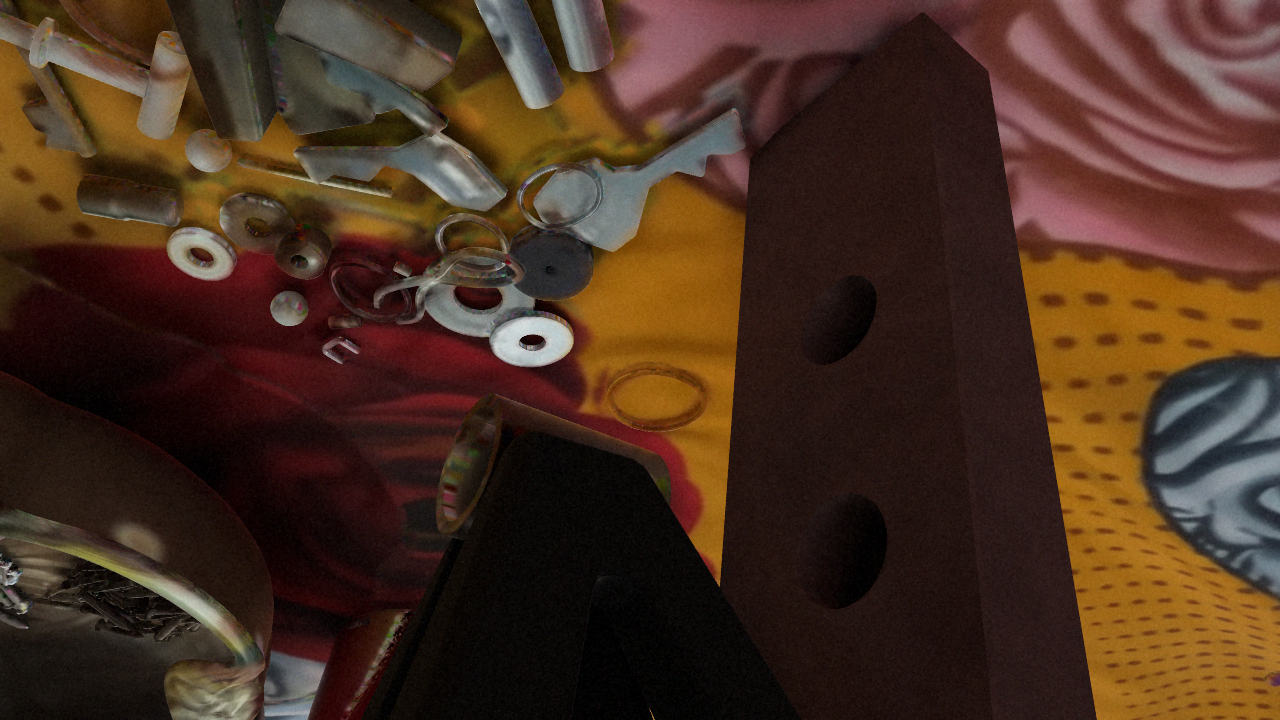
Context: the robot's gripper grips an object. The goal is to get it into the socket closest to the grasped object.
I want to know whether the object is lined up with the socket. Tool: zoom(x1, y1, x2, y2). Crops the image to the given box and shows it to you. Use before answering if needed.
zoom(330, 0, 1050, 720)
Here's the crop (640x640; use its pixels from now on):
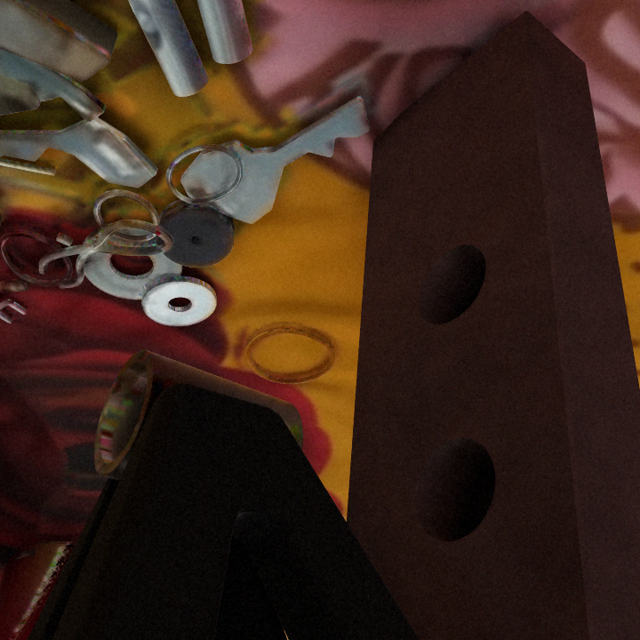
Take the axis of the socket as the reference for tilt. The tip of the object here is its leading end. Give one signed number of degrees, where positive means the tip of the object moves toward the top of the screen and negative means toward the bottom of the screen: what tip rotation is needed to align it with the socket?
-3
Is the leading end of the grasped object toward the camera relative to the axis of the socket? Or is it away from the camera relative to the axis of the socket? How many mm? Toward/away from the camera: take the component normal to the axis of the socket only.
3.6 mm toward
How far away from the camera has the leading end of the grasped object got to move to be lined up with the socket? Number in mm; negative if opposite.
3.6
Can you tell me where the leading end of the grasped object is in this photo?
(268, 457)
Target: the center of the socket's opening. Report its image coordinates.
(453, 488)
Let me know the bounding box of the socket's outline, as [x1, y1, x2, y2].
[415, 438, 494, 541]
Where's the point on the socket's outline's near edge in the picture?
(491, 502)
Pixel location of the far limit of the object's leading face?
(243, 445)
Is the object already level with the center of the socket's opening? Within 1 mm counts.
No
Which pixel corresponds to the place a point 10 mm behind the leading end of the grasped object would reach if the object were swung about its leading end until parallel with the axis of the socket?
(200, 431)
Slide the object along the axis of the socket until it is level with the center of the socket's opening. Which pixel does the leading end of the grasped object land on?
(456, 531)
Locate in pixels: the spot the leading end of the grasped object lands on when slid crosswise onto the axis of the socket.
(272, 410)
